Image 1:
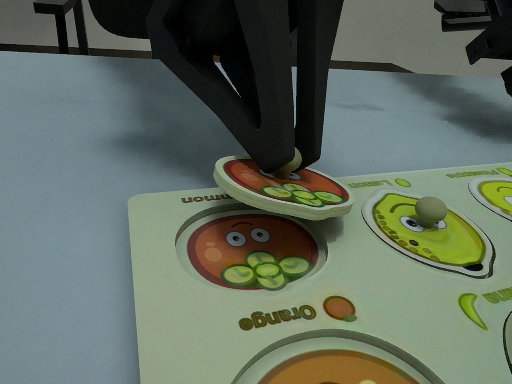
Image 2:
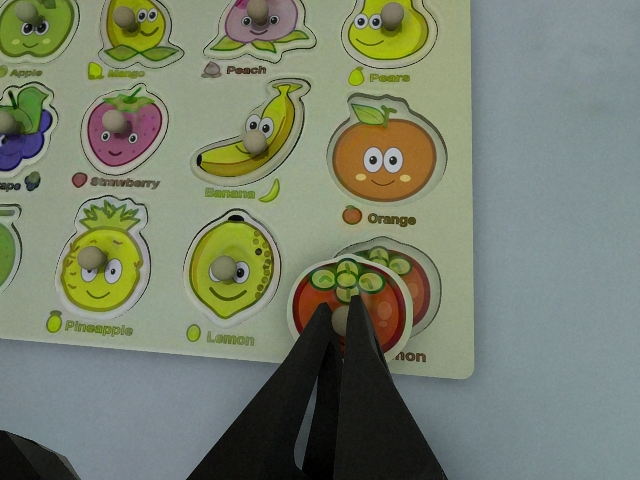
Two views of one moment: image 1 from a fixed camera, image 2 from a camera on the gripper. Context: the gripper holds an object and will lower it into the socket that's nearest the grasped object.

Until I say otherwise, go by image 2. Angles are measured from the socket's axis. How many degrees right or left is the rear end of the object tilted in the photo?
11° left.

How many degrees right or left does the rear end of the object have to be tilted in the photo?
11° right.

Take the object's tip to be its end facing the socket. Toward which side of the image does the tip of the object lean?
Right

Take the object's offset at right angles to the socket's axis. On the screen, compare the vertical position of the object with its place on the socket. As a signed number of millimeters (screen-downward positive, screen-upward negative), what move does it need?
-9.3 mm

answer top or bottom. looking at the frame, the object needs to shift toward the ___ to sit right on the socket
top

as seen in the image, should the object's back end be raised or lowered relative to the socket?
it should be raised.

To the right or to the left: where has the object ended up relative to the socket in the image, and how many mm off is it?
To the left, 15.1 mm
